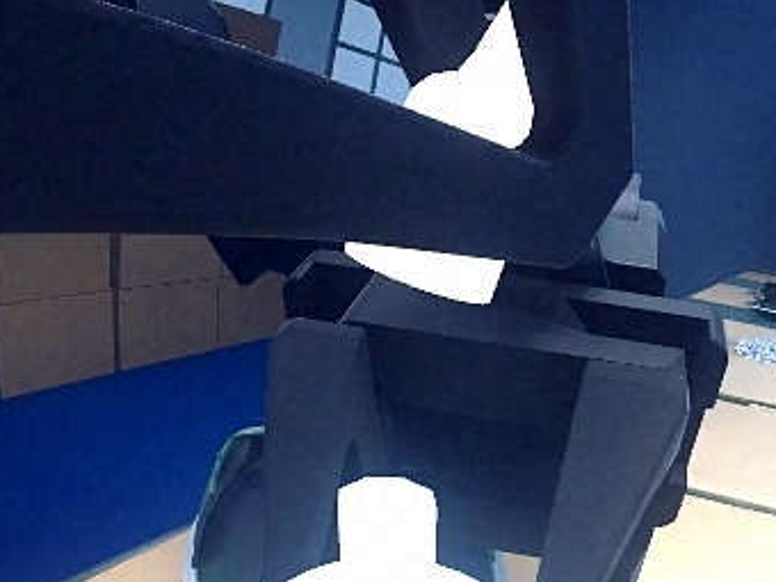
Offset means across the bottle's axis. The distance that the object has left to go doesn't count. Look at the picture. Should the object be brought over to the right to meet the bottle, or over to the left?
left

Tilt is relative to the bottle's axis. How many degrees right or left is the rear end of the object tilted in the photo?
14.5° right.

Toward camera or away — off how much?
3 mm toward the camera.

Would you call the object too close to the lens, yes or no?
Yes

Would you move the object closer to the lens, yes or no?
No
